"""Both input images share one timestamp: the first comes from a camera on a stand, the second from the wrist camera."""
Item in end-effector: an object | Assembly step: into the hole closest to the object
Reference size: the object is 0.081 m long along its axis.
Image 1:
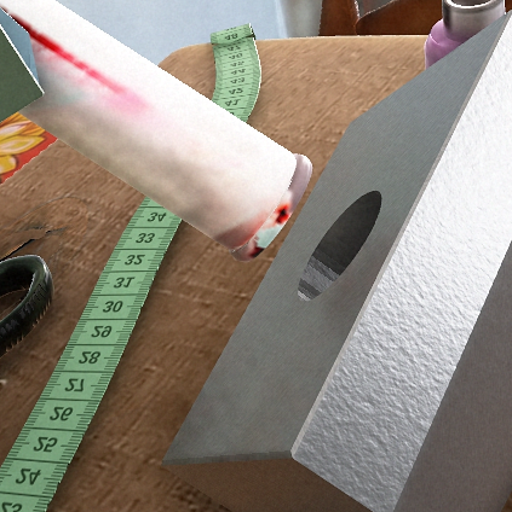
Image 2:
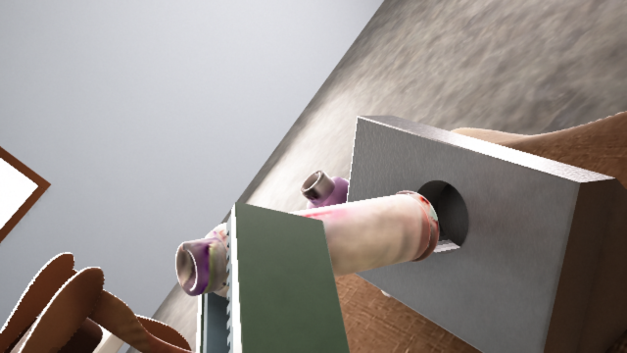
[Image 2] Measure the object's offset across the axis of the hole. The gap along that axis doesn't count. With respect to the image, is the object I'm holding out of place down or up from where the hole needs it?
down

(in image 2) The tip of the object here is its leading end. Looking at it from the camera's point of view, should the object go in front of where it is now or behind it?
behind

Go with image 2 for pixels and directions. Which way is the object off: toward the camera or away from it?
Toward the camera, 1 mm.
